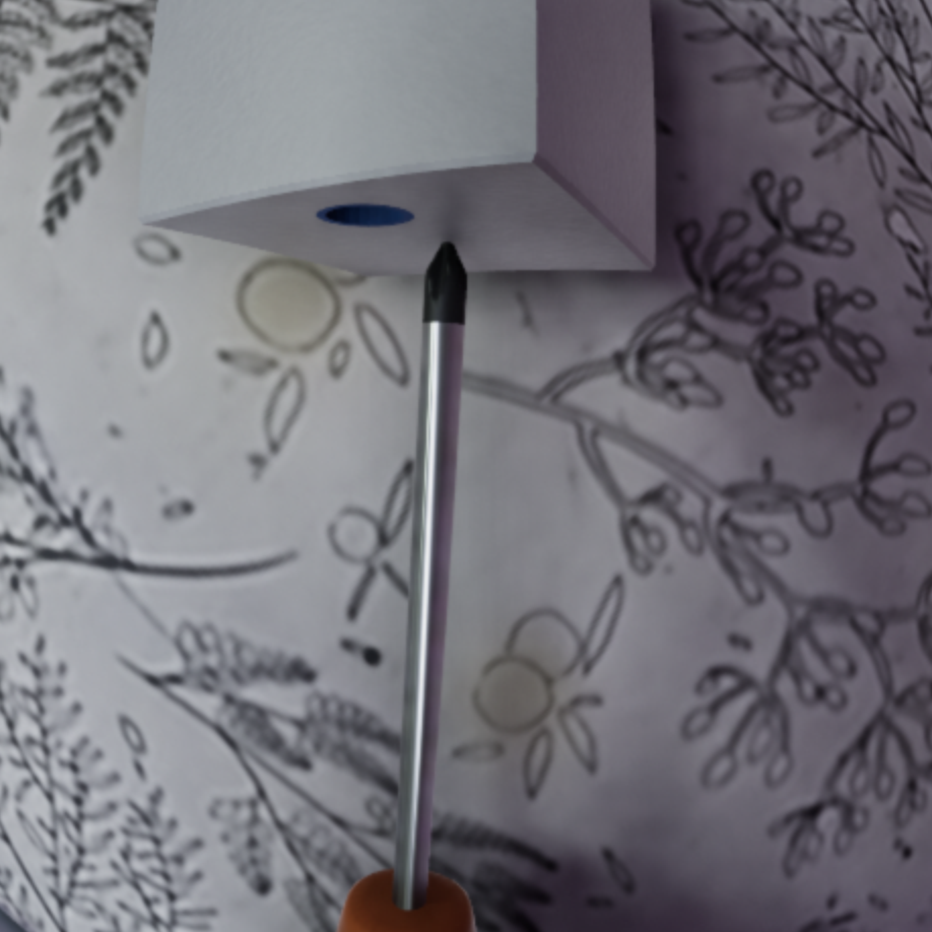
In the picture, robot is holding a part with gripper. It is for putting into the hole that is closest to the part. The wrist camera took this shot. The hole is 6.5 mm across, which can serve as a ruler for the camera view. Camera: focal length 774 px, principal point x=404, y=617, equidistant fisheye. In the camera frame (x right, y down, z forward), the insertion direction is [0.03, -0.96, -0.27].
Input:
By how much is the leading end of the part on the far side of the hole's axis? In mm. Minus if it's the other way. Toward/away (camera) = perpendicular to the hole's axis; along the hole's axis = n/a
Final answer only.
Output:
8.8
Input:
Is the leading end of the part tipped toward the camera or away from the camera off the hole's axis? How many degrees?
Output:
Toward, 2.5°
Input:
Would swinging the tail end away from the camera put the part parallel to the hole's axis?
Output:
No
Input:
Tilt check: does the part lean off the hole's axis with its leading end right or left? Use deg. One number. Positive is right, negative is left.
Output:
1.2
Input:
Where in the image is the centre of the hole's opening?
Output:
x=365, y=215
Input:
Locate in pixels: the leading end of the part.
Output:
x=447, y=243
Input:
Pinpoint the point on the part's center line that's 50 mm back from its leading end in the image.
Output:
x=418, y=740
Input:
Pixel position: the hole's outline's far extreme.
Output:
x=366, y=224
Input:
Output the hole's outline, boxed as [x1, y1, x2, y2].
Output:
[325, 206, 404, 224]
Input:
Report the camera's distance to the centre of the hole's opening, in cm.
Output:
6.6 cm
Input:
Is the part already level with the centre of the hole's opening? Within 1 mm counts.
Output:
Yes
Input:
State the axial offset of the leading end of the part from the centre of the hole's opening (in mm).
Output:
0.3 mm
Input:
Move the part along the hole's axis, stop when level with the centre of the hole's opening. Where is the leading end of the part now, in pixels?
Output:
x=447, y=240
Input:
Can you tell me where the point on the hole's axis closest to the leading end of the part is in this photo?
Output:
x=364, y=219
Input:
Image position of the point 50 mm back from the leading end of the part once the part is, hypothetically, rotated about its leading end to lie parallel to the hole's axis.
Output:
x=429, y=749
